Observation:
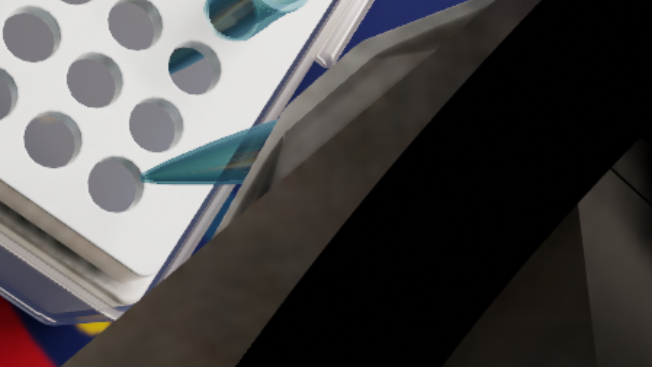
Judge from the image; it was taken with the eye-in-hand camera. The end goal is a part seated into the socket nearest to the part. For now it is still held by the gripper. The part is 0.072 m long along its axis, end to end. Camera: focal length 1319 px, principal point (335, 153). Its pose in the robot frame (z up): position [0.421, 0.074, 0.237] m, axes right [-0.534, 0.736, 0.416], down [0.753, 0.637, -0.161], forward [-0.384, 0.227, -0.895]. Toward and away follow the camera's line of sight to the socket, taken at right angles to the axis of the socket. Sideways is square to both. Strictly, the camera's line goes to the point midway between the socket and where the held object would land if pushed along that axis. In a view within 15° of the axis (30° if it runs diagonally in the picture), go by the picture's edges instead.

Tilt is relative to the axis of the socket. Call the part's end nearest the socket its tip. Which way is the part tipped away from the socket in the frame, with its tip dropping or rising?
rising
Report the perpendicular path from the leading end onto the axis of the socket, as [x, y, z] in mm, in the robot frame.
[1.9, -1.9, 0.0]
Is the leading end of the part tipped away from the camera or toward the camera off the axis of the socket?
Toward
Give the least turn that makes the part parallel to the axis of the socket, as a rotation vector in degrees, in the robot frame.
[6, -1, 0]
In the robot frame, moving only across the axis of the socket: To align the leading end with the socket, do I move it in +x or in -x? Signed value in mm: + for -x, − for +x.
-1.9
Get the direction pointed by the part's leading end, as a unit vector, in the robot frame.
[-0.01, -0.10, -0.99]
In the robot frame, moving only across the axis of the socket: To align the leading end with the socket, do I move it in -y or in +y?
-y
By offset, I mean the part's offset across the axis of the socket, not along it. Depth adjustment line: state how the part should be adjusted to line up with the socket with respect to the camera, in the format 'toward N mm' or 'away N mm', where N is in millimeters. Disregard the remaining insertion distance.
toward 2.5 mm
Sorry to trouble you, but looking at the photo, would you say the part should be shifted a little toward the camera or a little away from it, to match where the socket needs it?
toward
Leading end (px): (144, 177)
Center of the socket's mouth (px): (116, 184)
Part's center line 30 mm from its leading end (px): (236, 159)
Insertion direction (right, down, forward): [-0.42, 0.16, 0.90]
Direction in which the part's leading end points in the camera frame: [-0.48, 0.09, 0.87]
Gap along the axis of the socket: 4.9 mm
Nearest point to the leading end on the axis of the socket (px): (125, 179)
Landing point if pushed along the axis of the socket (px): (134, 182)
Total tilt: 6 degrees
